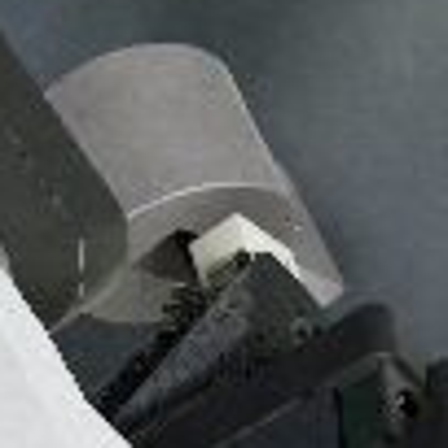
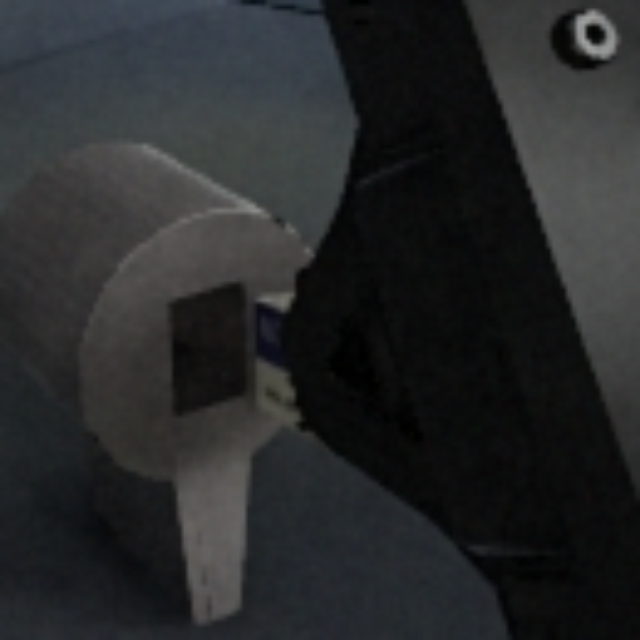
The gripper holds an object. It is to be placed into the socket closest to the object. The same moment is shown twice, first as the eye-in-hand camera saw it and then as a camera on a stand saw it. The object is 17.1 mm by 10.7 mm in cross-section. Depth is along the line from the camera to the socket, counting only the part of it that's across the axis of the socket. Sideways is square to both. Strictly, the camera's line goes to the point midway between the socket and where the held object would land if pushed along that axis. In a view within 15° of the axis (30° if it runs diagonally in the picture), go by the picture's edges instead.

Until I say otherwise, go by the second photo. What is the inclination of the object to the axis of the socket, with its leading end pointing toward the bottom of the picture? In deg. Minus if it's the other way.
6

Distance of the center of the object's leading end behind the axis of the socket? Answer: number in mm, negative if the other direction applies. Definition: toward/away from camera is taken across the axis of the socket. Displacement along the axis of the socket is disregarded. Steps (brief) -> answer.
The second photo: leading end at x=284, y=348, socket at x=209, y=348
The first photo: leading end at x=240, y=246, socket at x=187, y=259
Let g be the gap along the axis, d the offset away from the second photo's camera, and s the offset downward in the second photo
s ≈ -6.8 mm
In the second photo it looks 8.6 mm out along the axis: 0.68 g + 0.73 d + 0.02 s = 8.6
In the first photo it looks 9.4 mm across the axis (right is positive): 0.97 d - 0.26 s = 9.4
Solving: g = 4.4 mm, d = 7.9 mm
=> 7.9

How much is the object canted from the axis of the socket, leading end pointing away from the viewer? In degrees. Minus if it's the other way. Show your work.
Leading end at x=284, y=348
10 mm back along its center line: x=326, y=368
If it were straight, that would be at x=328, y=379
The difference has a component of 6.7 px toward the viewer
At about 5.16 px/mm, that's 6.7 / 5.16 = 1.3 mm
Its rear end leans asin(1.3 / 10) = 7° that way, so its leading end points away from the viewer
=> 7

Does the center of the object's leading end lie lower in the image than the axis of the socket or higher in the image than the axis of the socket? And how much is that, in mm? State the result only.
6.8 mm higher

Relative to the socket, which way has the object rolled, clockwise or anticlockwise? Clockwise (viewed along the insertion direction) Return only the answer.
Clockwise

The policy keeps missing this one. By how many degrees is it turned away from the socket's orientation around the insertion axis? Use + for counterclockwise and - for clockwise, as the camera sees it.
-6°

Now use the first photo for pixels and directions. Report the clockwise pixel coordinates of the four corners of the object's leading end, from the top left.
x=187, y=243, x=236, y=211, x=290, y=249, x=243, y=279

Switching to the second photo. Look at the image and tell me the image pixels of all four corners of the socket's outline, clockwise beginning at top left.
x=168, y=301, x=244, y=279, x=247, y=394, x=174, y=418

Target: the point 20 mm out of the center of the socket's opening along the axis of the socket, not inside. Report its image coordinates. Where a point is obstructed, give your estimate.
x=292, y=414

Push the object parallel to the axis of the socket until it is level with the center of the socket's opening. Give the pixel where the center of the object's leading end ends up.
x=267, y=336

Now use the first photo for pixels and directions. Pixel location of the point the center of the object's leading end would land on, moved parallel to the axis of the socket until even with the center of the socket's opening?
x=231, y=227
